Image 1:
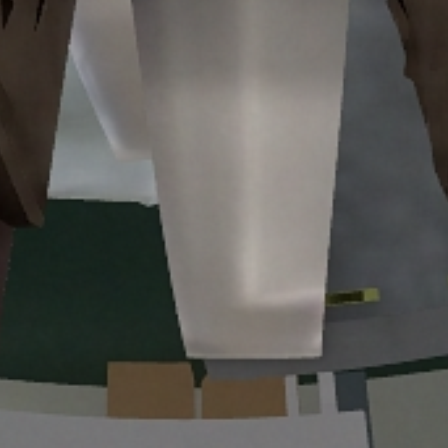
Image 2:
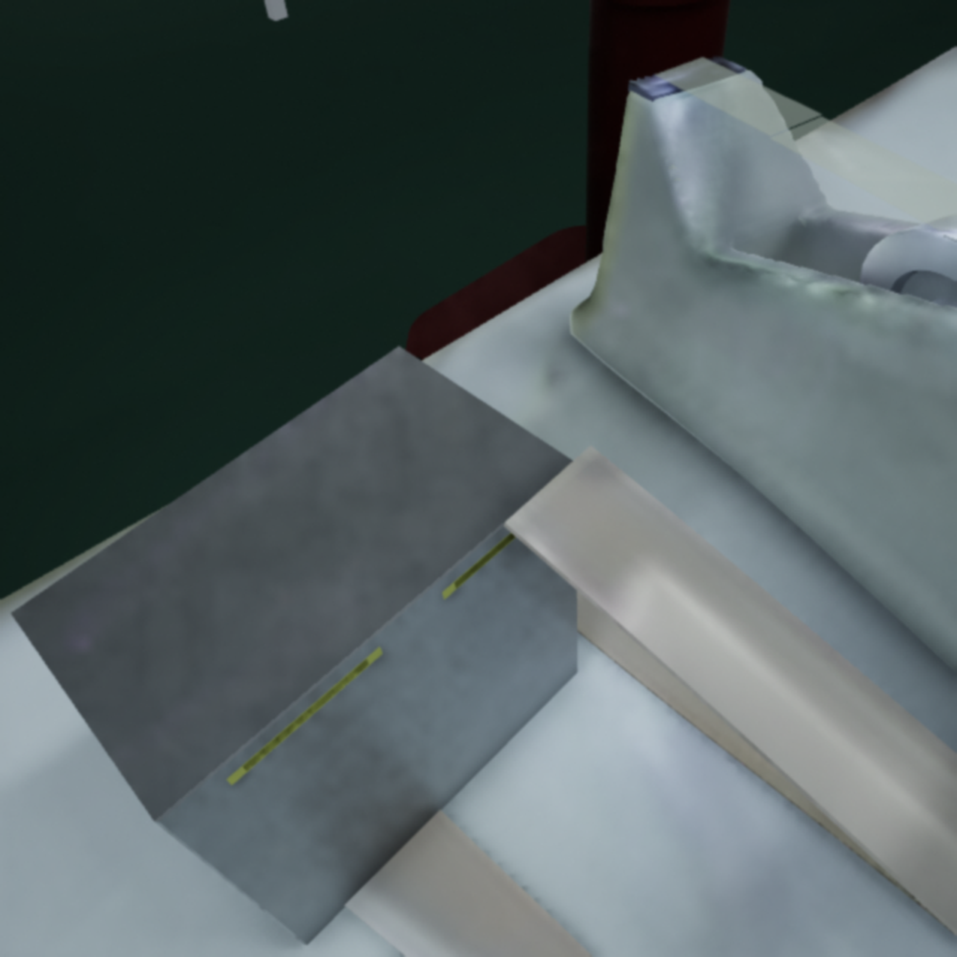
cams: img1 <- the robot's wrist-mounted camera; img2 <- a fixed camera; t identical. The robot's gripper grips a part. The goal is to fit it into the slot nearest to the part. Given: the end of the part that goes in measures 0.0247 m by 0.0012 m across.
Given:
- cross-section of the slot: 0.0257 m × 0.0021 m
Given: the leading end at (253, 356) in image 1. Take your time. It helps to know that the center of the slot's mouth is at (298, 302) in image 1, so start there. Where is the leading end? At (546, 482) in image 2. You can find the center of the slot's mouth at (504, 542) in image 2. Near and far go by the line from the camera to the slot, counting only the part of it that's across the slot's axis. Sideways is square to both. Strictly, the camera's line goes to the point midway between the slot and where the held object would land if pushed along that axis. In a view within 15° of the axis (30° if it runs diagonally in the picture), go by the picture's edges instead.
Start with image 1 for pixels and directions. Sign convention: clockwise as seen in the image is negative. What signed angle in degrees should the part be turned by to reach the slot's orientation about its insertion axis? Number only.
6
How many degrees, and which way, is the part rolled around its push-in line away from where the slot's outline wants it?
6° clockwise.
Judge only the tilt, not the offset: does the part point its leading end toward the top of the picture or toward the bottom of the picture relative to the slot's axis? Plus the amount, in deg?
down, 12 deg
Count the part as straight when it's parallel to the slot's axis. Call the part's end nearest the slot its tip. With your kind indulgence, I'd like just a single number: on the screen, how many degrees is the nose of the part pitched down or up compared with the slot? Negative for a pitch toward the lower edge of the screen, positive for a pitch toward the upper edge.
-12°
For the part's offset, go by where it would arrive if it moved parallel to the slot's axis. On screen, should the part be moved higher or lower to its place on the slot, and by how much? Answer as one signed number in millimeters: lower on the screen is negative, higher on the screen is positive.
+12 mm
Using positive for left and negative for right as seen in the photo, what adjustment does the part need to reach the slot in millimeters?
-9 mm
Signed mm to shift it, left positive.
-9 mm
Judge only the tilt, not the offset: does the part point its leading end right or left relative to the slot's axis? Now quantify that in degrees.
right, 1 deg
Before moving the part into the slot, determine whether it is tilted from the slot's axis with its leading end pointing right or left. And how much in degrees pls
right, 1 deg
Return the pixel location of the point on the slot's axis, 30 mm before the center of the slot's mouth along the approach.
(305, 252)
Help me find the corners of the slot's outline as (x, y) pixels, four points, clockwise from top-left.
(232, 303), (362, 290), (364, 300), (232, 312)
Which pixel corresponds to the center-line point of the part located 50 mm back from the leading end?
(241, 214)
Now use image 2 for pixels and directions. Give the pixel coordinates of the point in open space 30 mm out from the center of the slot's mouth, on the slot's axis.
(631, 639)
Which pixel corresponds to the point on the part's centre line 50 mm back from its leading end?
(777, 677)
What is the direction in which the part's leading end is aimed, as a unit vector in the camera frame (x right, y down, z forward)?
[-0.71, -0.62, 0.34]
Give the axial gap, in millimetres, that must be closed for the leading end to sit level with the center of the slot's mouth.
2 mm
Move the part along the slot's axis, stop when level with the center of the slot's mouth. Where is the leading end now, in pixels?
(536, 475)
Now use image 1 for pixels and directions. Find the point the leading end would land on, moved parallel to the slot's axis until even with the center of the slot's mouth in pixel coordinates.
(253, 359)
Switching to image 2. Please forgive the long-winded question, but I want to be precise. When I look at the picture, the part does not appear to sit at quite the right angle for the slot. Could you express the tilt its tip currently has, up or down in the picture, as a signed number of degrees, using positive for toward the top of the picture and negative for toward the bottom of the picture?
+5°
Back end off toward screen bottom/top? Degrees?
Toward screen bottom, 5°
